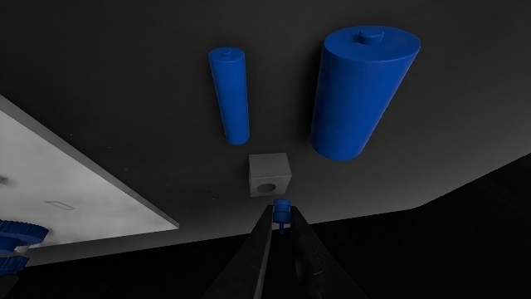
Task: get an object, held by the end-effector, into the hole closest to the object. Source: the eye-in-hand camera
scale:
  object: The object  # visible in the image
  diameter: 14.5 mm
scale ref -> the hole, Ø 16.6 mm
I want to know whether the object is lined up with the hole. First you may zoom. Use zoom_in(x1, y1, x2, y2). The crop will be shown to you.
zoom_in(220, 160, 330, 270)
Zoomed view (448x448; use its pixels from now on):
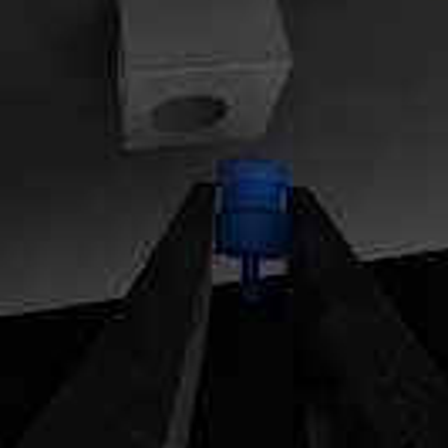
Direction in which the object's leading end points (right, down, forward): [0.07, -0.86, 0.51]
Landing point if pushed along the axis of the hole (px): (237, 97)
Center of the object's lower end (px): (251, 167)
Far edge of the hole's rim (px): (191, 131)
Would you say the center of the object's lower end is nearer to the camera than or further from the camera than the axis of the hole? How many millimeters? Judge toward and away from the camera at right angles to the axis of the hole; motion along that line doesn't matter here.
Nearer, 3.8 mm
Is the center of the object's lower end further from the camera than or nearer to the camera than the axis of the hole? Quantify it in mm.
Nearer, 3.8 mm
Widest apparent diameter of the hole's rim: 81 px
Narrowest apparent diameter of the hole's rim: 36 px
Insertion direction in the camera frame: [-0.13, -0.77, 0.62]
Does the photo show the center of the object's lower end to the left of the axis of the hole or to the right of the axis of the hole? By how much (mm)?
Right, 10.5 mm
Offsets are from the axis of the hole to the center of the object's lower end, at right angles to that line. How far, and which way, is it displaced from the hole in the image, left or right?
10.5 mm right
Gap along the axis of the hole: 14.4 mm
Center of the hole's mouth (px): (187, 114)
